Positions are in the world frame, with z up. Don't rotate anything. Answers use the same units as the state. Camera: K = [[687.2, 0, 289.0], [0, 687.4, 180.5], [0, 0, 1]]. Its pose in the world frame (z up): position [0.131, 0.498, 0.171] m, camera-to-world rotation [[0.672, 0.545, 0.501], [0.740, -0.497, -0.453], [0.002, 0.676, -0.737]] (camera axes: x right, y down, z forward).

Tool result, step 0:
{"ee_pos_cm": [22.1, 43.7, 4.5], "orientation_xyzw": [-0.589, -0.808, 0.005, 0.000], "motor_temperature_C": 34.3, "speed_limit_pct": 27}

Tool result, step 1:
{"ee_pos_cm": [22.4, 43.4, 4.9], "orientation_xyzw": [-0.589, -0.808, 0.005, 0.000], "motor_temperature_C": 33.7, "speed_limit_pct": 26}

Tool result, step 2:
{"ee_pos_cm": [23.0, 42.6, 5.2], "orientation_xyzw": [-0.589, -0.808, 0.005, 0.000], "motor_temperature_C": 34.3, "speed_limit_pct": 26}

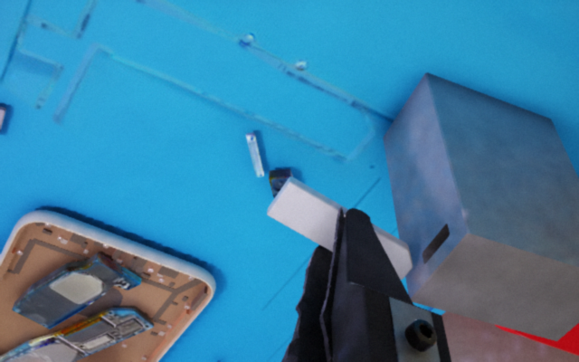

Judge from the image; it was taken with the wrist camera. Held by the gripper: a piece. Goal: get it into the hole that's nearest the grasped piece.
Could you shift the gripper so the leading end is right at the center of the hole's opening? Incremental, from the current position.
[-0.3, 1.0, 0.0]
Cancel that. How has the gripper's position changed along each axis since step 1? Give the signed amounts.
[0.6, -0.8, 0.3]
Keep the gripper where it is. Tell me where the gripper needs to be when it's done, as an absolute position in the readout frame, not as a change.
[23.0, 42.6, 5.2]
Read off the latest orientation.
[-0.589, -0.808, 0.005, 0.000]
